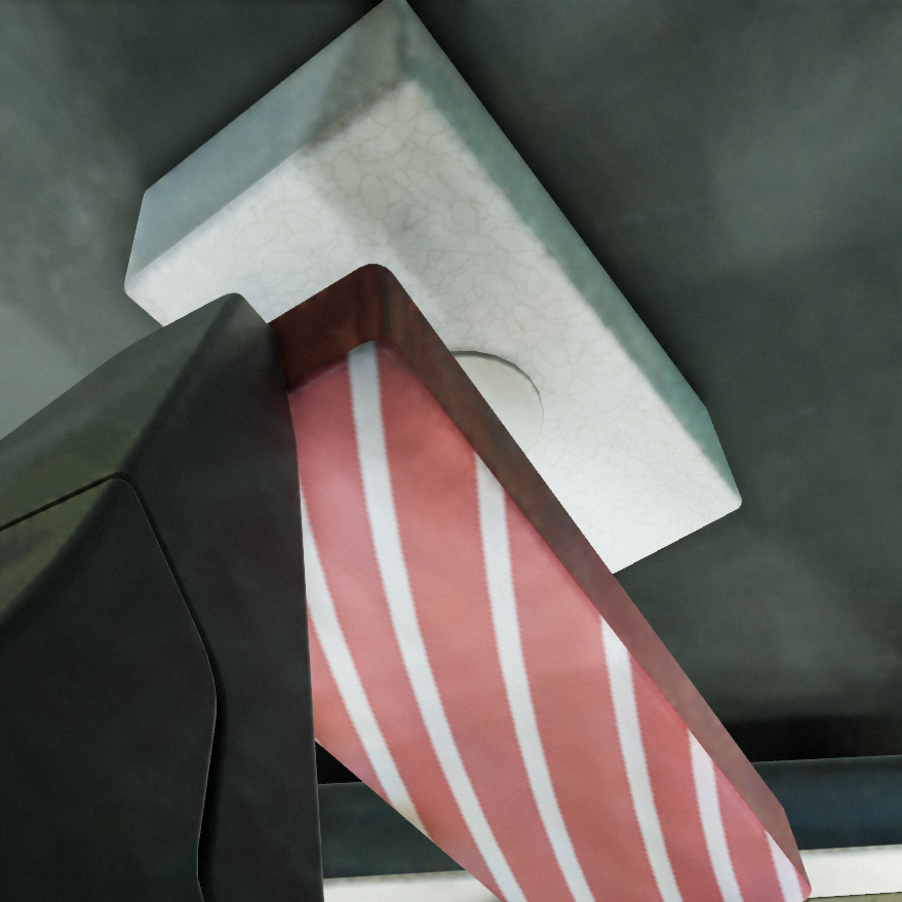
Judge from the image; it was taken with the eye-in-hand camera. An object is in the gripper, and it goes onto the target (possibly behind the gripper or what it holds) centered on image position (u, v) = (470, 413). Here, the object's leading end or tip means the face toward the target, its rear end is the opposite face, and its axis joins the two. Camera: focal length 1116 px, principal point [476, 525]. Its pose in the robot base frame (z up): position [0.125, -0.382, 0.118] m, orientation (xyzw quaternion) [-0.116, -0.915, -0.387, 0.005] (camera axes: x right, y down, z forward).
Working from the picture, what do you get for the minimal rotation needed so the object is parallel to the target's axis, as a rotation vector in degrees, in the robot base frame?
[-5, 0, 0]
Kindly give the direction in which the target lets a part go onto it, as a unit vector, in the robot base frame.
[0.00, 0.00, -1.00]
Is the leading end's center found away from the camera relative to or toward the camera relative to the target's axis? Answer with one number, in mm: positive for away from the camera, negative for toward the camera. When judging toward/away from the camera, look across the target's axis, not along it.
-3.8
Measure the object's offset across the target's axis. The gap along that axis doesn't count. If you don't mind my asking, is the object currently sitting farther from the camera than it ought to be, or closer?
closer
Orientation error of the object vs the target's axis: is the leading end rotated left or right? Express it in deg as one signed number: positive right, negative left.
0
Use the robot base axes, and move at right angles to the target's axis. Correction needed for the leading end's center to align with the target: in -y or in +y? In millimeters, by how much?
3.8 mm +y
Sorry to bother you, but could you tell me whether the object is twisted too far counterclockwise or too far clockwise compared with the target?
Clockwise
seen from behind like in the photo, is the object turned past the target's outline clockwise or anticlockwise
clockwise
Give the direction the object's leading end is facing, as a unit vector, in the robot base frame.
[0.00, 0.09, -1.00]
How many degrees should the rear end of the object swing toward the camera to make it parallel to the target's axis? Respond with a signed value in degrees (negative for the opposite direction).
-5
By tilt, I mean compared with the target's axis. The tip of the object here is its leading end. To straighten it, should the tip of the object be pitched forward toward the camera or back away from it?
The tip should be pitched forward toward the camera.
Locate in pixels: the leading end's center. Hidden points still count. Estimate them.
[504, 656]
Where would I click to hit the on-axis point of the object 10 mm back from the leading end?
[517, 748]
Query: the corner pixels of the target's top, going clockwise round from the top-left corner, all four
[112, 291], [409, 64], [750, 508], [509, 633]
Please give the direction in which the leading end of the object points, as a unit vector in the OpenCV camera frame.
[-0.09, -0.65, 0.76]
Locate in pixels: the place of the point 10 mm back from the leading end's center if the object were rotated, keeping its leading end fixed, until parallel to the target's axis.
[518, 754]
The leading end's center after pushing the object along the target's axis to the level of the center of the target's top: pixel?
[464, 387]
